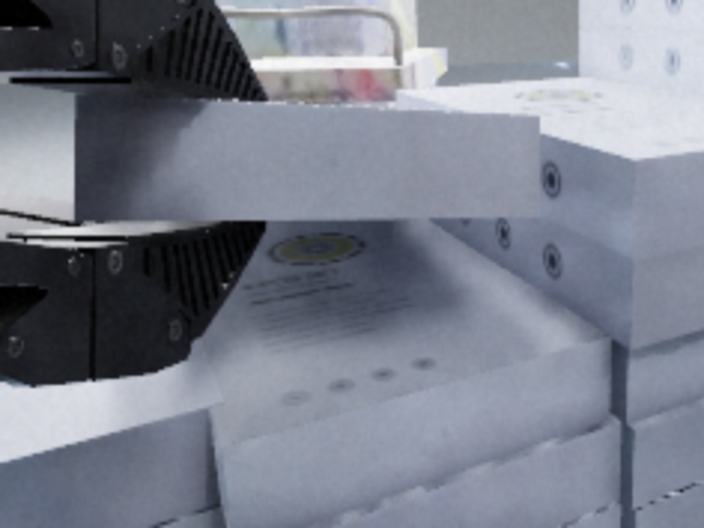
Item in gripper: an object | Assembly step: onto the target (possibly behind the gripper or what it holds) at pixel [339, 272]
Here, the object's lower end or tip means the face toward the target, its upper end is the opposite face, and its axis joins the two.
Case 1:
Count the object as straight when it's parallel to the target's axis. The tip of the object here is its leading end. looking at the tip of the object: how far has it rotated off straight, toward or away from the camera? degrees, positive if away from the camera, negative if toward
-12°
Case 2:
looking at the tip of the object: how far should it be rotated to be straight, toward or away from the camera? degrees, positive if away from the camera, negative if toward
+12°
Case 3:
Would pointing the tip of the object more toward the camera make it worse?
Yes
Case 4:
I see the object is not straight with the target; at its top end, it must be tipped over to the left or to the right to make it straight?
It must be tipped to the left.
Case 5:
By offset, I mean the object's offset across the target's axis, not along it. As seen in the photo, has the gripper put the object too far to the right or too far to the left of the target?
It has put it too far to the left.
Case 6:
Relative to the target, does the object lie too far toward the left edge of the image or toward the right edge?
It lies too far toward the left edge.
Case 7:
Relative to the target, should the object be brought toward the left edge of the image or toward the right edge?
It should be brought toward the right edge.
